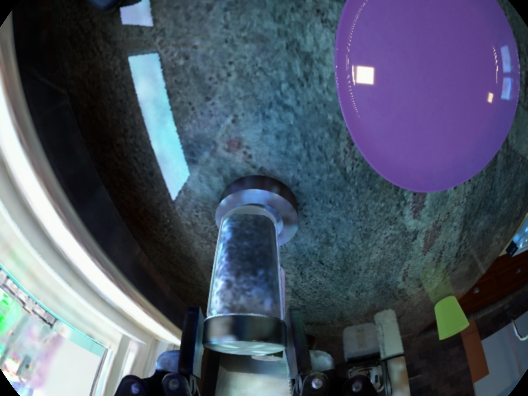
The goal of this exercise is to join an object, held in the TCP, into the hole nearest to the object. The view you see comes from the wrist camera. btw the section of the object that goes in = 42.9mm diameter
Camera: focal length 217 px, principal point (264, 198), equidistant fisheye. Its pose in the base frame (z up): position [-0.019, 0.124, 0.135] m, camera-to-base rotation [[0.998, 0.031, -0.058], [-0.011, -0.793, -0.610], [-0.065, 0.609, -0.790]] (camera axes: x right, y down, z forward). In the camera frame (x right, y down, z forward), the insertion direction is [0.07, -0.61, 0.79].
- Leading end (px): (249, 223)
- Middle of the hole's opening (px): (256, 224)
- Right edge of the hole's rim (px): (282, 227)
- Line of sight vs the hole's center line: 44.9°
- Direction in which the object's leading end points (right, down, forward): [-0.01, -0.64, 0.77]
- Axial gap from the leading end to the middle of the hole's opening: 12.9 mm
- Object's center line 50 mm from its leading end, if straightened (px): (239, 280)
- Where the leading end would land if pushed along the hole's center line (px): (250, 212)
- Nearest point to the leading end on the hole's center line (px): (254, 235)

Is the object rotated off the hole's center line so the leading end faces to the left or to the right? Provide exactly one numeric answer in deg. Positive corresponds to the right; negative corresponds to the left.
-4.8

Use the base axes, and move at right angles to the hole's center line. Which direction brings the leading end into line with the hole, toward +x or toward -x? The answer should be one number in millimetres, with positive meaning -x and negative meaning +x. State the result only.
-4.0

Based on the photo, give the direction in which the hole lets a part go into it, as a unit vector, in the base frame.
[0.00, 0.00, -1.00]

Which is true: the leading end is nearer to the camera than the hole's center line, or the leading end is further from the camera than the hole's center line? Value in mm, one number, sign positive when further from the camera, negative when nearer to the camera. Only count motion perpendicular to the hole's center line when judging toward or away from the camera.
-11.9

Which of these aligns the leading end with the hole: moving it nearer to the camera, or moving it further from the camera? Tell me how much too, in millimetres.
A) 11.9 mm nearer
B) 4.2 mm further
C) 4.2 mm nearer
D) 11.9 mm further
D

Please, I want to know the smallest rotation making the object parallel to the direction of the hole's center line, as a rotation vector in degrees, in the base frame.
[-2, -4, 0]

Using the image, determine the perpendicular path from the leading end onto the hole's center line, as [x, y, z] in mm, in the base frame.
[4.0, -12.7, 0.0]

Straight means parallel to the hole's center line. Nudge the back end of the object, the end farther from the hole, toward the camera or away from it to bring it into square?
Toward the camera

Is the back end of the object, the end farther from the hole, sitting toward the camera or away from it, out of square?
Away from it
